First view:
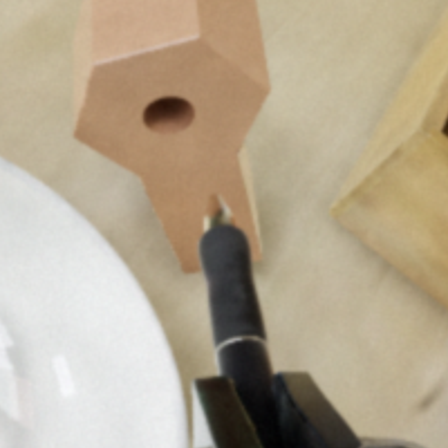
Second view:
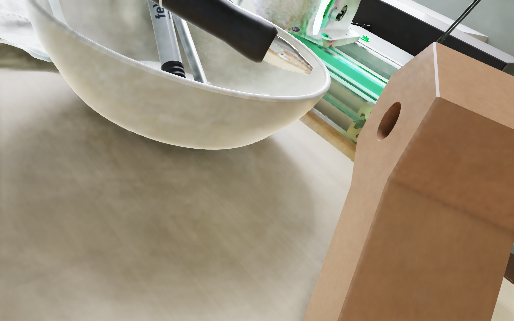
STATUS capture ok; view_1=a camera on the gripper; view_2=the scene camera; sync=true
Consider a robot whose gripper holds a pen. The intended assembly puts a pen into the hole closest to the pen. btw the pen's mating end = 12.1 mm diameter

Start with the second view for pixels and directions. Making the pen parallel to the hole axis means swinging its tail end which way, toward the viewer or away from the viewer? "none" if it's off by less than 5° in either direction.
none
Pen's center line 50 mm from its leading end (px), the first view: [244, 366]
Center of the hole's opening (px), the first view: [168, 115]
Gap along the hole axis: 30.6 mm
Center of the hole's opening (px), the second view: [388, 121]
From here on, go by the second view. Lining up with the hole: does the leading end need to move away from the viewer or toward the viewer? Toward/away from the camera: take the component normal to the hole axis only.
Away
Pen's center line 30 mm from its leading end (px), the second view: [221, 18]
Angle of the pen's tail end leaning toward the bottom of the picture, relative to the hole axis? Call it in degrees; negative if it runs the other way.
-7
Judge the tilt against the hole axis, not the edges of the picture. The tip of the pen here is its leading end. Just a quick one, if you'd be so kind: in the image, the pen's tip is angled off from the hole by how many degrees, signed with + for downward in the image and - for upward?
+7°
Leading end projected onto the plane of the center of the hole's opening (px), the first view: [205, 105]
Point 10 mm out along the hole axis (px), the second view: [360, 109]
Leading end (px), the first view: [214, 197]
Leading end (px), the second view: [310, 71]
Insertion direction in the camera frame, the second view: [0.92, 0.39, 0.05]
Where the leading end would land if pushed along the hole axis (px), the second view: [404, 112]
